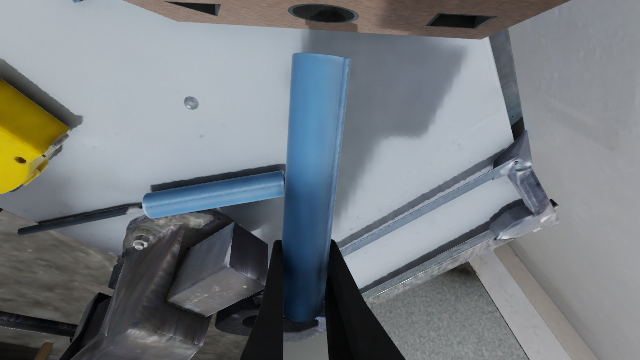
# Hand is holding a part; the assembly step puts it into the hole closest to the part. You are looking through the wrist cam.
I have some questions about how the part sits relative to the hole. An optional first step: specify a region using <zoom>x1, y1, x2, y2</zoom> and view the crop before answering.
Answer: <zoom>150, 0, 490, 340</zoom>
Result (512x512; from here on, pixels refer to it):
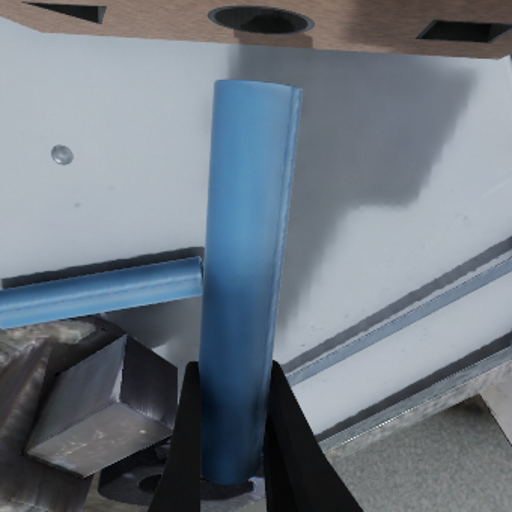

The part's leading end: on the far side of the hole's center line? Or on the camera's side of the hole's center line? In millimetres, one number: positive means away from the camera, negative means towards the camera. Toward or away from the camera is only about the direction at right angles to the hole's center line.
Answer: -3.1

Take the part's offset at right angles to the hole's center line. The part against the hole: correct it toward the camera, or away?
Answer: away

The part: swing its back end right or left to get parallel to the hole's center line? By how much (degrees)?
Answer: Right, 0.6°

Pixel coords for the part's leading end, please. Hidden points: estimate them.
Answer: (258, 85)

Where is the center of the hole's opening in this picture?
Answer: (261, 21)

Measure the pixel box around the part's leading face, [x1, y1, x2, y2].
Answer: [214, 78, 302, 92]

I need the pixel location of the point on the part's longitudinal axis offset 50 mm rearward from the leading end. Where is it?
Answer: (242, 280)

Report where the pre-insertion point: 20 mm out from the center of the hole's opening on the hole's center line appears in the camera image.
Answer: (254, 110)

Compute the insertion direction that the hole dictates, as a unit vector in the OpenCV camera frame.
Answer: [0.08, -0.95, -0.31]

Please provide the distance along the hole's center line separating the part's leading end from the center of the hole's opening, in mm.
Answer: 14.4 mm

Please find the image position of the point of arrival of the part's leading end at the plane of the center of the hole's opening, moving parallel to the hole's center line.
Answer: (263, 18)
